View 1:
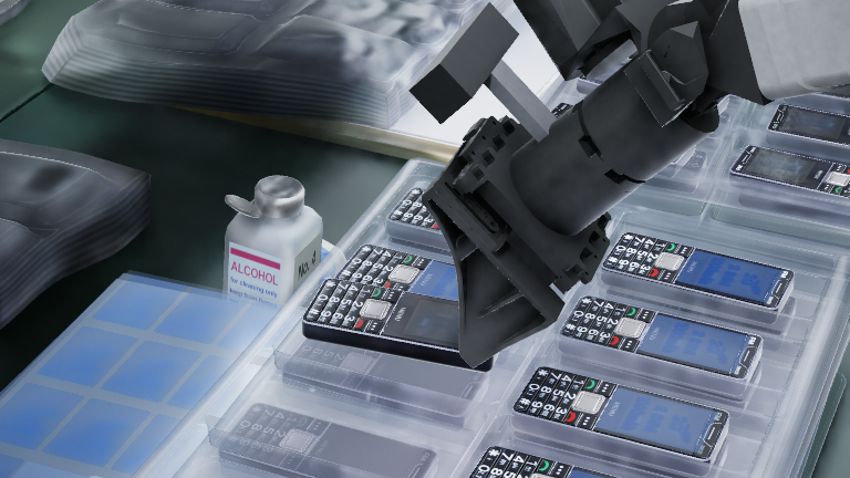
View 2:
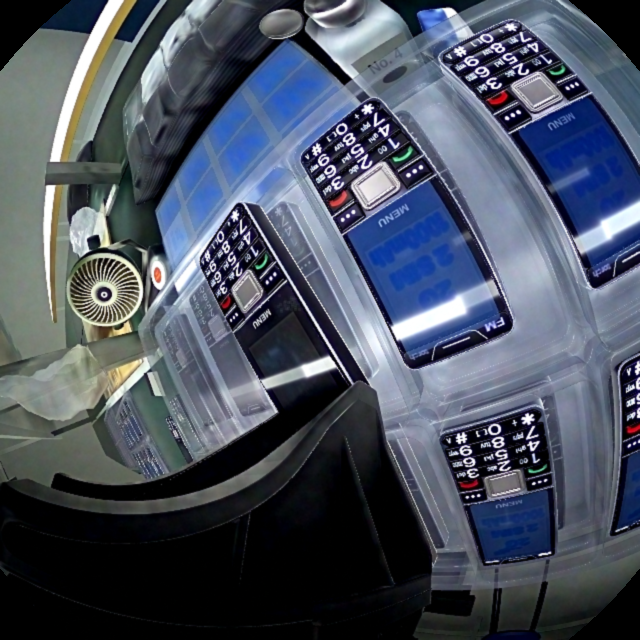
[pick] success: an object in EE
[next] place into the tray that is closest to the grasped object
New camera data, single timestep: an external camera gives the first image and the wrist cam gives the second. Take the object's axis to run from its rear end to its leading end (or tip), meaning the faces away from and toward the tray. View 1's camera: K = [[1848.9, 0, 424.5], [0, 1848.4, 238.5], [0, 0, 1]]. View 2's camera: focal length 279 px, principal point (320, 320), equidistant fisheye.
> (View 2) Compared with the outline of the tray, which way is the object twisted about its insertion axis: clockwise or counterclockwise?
It's twisted counterclockwise.
